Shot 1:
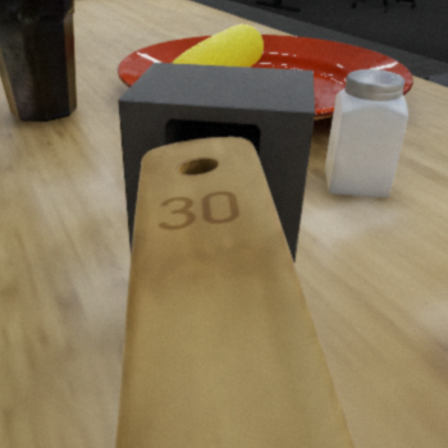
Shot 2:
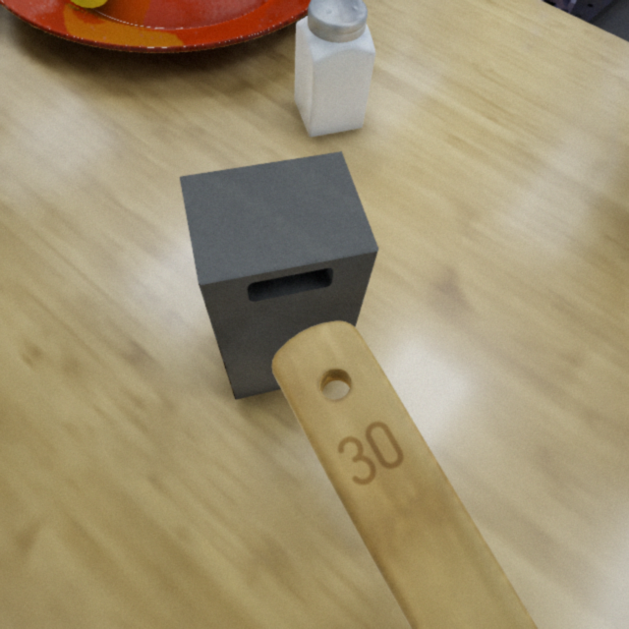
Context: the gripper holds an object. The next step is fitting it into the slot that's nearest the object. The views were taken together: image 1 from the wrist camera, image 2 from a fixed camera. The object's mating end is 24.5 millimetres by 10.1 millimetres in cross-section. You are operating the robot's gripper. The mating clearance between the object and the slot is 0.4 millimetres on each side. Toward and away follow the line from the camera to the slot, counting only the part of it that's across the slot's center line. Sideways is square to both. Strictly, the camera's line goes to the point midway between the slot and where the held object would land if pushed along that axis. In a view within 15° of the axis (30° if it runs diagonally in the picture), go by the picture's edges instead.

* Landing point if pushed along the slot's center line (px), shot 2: (289,278)
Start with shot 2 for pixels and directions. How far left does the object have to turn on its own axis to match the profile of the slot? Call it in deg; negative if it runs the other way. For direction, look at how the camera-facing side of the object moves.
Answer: -7.9
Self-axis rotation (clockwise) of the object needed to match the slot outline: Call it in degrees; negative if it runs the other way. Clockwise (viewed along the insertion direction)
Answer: +7.9
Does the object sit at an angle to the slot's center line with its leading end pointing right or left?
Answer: Left
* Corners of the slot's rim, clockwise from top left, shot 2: (246,284), (334,266), (331,286), (249,302)
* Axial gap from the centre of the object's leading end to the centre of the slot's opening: 18 mm
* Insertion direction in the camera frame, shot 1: [0.19, -0.52, 0.84]
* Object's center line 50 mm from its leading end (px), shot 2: (406,514)
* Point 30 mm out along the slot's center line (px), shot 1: (189,195)
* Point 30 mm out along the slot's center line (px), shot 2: (317,381)
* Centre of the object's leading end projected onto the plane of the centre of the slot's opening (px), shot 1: (210,126)
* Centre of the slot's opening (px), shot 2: (290,285)
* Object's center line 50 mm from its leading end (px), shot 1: (213,293)
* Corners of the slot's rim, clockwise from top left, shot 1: (164,118), (261,125), (258,163), (165,156)
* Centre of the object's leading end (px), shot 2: (305,334)
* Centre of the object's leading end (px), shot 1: (197,155)
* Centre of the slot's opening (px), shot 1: (211,141)
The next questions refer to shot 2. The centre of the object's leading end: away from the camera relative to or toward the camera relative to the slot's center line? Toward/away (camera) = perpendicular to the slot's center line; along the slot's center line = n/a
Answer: Toward
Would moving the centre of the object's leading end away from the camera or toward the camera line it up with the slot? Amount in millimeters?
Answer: Away, 4 mm
